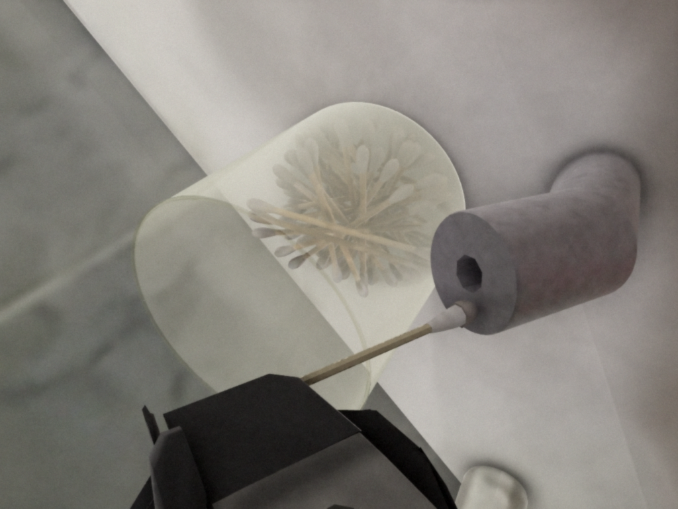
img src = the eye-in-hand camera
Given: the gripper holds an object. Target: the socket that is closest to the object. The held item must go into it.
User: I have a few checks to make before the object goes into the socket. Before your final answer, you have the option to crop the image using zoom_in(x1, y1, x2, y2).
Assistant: zoom_in(330, 200, 520, 390)
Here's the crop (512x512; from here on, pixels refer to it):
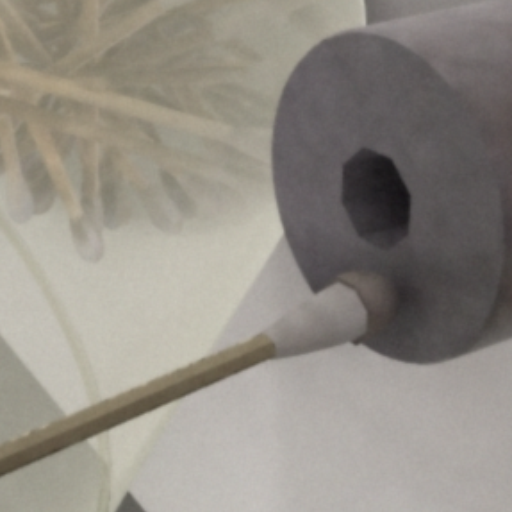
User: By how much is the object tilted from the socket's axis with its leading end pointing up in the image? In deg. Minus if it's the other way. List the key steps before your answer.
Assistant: Leading end at (388, 292)
30 mm back along its center line: (82, 424)
If it were straight, that would be at (67, 394)
The difference has a component of 33.1 px down in the image
At about 14.27 px/mm, that's 33.1 / 14.27 = 2.3 mm
Its rear end leans asin(2.3 / 30) = 4° that way, so its leading end points up in the image
So: 4
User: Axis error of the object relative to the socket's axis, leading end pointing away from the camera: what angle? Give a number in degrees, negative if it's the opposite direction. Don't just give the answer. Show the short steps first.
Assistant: If it were straight, the object would be seen about 52° from end-on
It's seen about 51° from end-on
Its rear end leans 52 - 51 = 1° closer to the camera, so its leading end points farther from the camera
So: 1
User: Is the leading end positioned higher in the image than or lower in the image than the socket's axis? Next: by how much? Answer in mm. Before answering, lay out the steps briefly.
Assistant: Leading end at (388, 292), socket at (374, 198)
Gap along the axis ≈ 0.9 mm
Pushed straight in, it lands at (396, 290)
Its miss has a component of 93.9 px down in the image
Scale that way ≈ 12.39 px/mm
Offset = 93.9 / 12.39 = 7.6 mm
So: 7.6 mm lower
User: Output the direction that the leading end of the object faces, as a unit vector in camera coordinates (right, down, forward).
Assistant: [0.85, -0.26, 0.45]
